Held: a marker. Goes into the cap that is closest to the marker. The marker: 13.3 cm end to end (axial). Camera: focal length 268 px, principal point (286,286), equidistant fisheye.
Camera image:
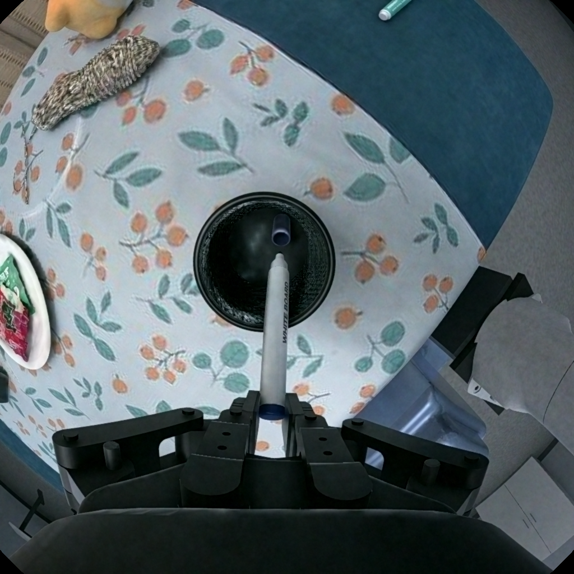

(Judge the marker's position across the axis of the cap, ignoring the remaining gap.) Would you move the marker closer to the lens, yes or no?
Yes
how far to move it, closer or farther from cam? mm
closer, 1.8 mm
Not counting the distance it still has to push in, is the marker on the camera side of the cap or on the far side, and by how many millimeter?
On the far side, 1.8 mm.
